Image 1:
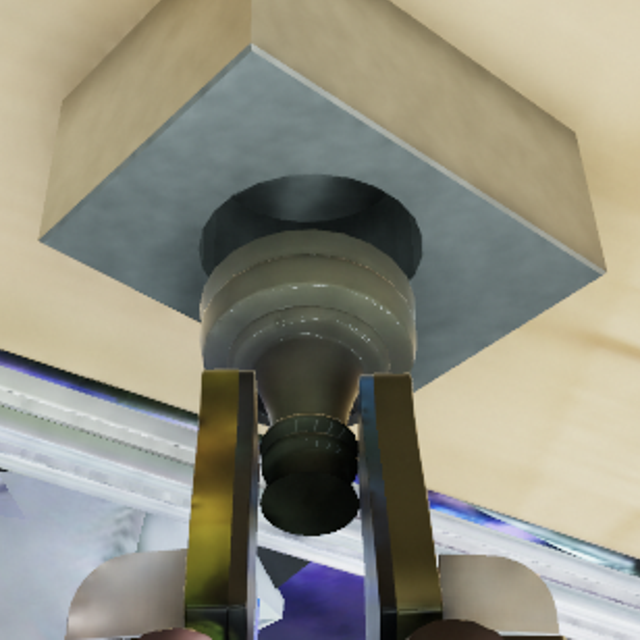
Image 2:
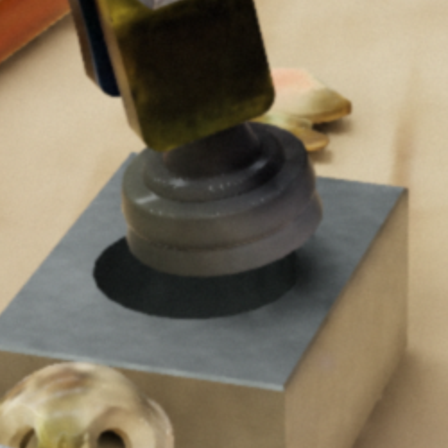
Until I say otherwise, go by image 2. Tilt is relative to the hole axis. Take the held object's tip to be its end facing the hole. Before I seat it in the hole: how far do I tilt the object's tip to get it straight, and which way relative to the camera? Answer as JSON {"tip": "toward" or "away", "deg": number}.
{"tip": "toward", "deg": 3.5}

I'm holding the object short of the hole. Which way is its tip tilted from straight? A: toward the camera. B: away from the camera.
B

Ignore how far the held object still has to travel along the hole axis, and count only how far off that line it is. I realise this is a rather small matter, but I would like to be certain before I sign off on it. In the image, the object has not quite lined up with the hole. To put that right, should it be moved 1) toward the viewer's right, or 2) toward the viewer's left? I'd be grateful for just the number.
2

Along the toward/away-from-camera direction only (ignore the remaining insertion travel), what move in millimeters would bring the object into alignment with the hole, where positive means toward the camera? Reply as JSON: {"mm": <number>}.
{"mm": 1}

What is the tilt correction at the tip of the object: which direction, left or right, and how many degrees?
Left, 8.1°

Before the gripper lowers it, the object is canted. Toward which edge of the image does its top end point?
Left
